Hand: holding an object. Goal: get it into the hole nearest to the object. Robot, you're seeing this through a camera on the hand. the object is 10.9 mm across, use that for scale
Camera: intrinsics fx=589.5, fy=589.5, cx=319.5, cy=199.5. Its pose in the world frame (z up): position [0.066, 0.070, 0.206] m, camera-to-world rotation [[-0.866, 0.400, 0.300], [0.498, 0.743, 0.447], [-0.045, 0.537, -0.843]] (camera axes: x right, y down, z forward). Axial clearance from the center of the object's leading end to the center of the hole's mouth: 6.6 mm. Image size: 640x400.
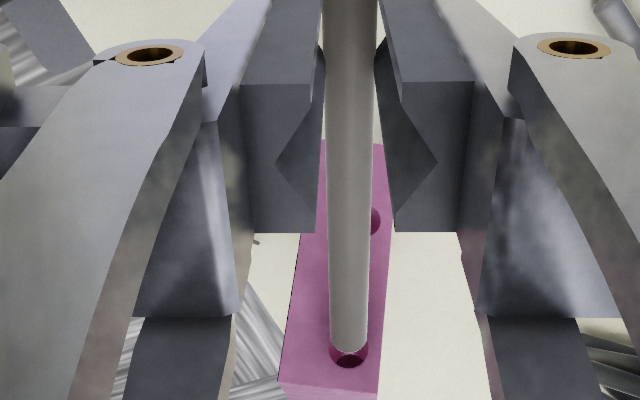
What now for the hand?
Swing the object's back end 26° toward the bottom of the picture, pivoting on its leading end. Move the object 0.6 mm toward the bottom of the picture. Then push it straight in.
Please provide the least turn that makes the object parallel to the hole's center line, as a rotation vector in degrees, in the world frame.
[-23, 13, 1]
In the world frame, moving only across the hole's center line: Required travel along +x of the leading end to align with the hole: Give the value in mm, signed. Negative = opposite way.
0.3
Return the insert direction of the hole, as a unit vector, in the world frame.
[0.39, 0.76, -0.52]
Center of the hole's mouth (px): (348, 347)
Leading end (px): (348, 340)
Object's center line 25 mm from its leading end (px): (348, 281)
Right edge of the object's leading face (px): (366, 340)
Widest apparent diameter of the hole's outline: 41 px
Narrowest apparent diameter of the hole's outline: 40 px
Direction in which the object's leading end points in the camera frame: [0.03, 0.80, 0.61]
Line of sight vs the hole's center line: 13°
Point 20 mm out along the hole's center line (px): (346, 331)
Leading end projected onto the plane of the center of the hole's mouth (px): (348, 345)
